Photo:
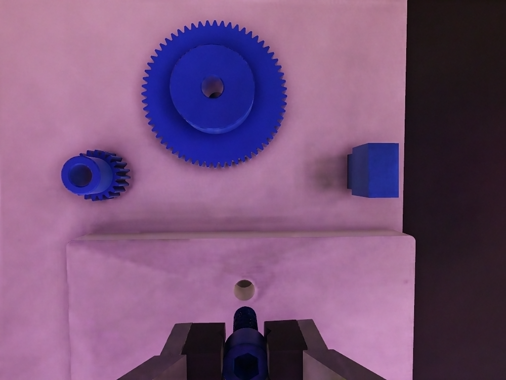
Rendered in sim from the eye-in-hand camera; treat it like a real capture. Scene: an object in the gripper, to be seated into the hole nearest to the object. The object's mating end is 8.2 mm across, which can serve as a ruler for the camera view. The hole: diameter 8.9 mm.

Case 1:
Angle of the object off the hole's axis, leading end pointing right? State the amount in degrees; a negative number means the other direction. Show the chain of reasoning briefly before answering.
Leading end at (245, 316)
20 mm back along its center line: (245, 350)
If it were straight, that would be at (245, 352)
The difference has a component of 0.4 px left
At about 3.47 px/mm, that's 0.4 / 3.47 = 0.1 mm
Its back end leans asin(0.1 / 20) = 0° that way
Answer: 0
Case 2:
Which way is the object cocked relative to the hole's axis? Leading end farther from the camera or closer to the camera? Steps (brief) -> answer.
Leading end at (245, 316)
20 mm back along its center line: (245, 350)
If it were straight, that would be at (245, 352)
The difference has a component of 2.3 px closer to the camera
At about 3.37 px/mm, that's 2.3 / 3.37 = 0.7 mm
Its back end leans asin(0.7 / 20) = 2° that way, so its leading end points farther from the camera
Answer: farther
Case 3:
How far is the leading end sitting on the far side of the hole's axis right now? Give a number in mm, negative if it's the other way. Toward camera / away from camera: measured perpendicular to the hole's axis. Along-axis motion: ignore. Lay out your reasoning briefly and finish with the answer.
Leading end at (245, 316), hole at (244, 290)
Gap along the axis ≈ 19.2 mm
Pushed straight in, it lands at (244, 294)
Its miss has a component of 3.8 px farther from the camera
Scale that way ≈ 2.27 px/mm
Offset = 3.8 / 2.27 = 1.7 mm
Answer: 1.7
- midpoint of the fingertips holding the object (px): (244, 341)
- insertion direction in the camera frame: [-0.04, -0.05, 1.00]
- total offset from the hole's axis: 1.7 mm
